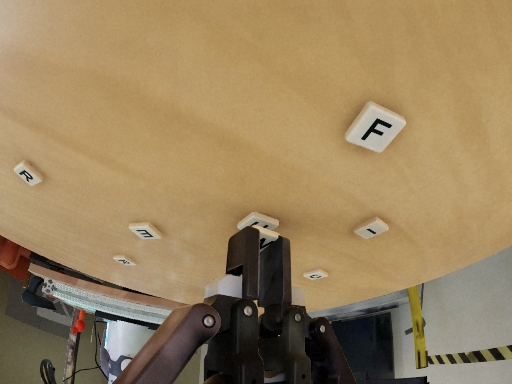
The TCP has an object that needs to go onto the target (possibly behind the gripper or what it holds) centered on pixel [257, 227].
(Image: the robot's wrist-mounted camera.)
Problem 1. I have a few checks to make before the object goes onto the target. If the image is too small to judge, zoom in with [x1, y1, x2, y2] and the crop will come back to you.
[210, 160, 310, 260]
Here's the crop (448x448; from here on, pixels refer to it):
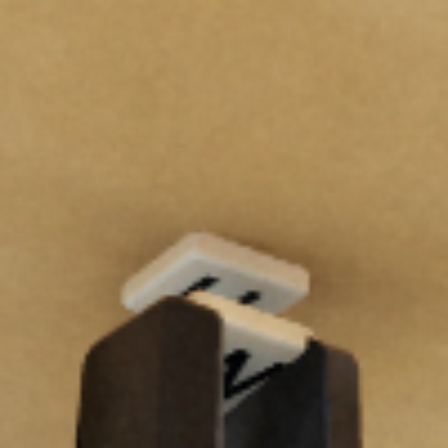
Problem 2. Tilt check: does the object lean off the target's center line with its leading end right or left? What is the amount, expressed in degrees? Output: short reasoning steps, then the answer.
Leading end at (213, 345)
10 mm back along its center line: (221, 412)
If it were straight, that would be at (211, 418)
The difference has a component of 10.1 px right
At about 8.2 px/mm, that's 10.1 / 8.2 = 1.2 mm
Its tail end leans asin(1.2 / 10) = 7° that way, so its leading end points left
So: Left, 7 deg
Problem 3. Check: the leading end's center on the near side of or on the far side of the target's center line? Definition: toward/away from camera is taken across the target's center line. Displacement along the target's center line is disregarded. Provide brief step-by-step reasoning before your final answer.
Leading end at (213, 345), target at (214, 302)
Gap along the axis ≈ 8.0 mm
Pushed straight on, it lands at (215, 290)
Its miss has a component of 12.8 px to the near side
Scale that way ≈ 3.57 px/mm
Offset = 12.8 / 3.57 = 3.6 mm
So: Near side
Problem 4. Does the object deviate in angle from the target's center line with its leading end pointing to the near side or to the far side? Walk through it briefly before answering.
Leading end at (213, 345)
10 mm back along its center line: (221, 412)
If it were straight, that would be at (211, 418)
The difference has a component of 4.6 px to the near side
At about 3.05 px/mm, that's 4.6 / 3.05 = 1.5 mm
Its tail end leans asin(1.5 / 10) = 9° that way, so its leading end points to the far side
So: Far side
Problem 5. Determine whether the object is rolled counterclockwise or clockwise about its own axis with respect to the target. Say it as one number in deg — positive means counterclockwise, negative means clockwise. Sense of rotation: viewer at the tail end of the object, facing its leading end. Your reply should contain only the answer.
-2
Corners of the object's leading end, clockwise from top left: (111, 362), (196, 283), (317, 326), (228, 397)
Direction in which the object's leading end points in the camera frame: [-0.09, -0.71, 0.70]
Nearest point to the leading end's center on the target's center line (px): (212, 357)
